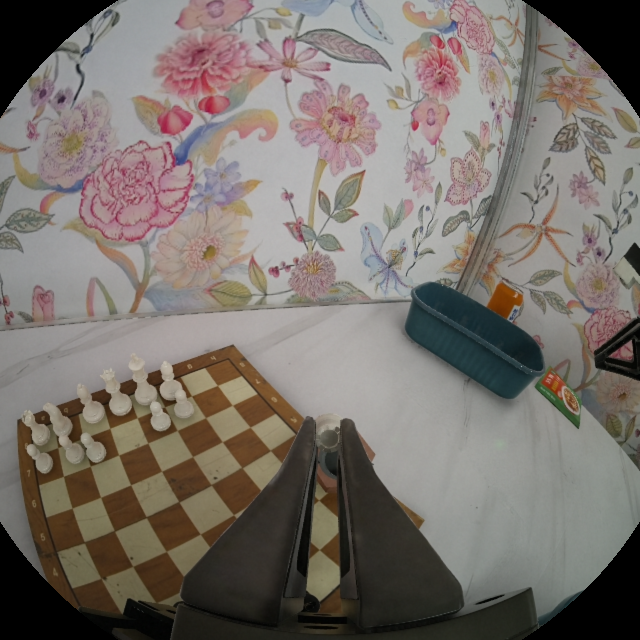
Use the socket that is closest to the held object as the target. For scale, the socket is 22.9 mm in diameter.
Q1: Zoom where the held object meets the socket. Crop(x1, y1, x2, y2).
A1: crop(280, 390, 410, 520)
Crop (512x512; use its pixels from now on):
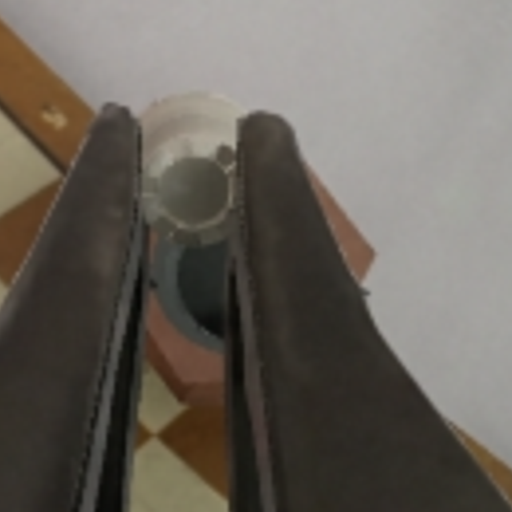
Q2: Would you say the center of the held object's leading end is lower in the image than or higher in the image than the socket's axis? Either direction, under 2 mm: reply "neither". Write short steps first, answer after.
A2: Leading end at (194, 165), socket at (242, 267)
Gap along the axis ≈ 36.0 mm
Pushed straight in, it lands at (221, 209)
Its miss has a component of 59.5 px up in the image
Scale that way ≈ 6.34 px/mm
Offset = 59.5 / 6.34 = 9.4 mm
=> Higher
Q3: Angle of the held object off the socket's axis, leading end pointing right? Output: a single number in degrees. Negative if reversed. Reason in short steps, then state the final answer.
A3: Leading end at (194, 165)
20 mm back along its center line: (194, 185)
If it were straight, that would be at (171, 127)
The difference has a component of 20.7 px right
At about 9.86 px/mm, that's 20.7 / 9.86 = 2.1 mm
Its rear end leans asin(2.1 / 20) = 6° that way, so its leading end points left
=> -6
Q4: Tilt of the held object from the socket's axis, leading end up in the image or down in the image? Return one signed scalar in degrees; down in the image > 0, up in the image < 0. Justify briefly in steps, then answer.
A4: Leading end at (194, 165)
20 mm back along its center line: (194, 185)
If it were straight, that would be at (171, 127)
The difference has a component of 56.3 px down in the image
At about 9.43 px/mm, that's 56.3 / 9.43 = 6.0 mm
Its rear end leans asin(6.0 / 20) = 17° that way, so its leading end points up in the image
=> -17
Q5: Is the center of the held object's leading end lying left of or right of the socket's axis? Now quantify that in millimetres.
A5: Left, 3.0 mm
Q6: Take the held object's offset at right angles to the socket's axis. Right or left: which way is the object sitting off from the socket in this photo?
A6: left
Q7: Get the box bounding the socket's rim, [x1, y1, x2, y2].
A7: [166, 195, 319, 341]
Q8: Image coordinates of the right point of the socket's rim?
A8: (319, 263)
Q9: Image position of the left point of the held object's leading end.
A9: (117, 168)
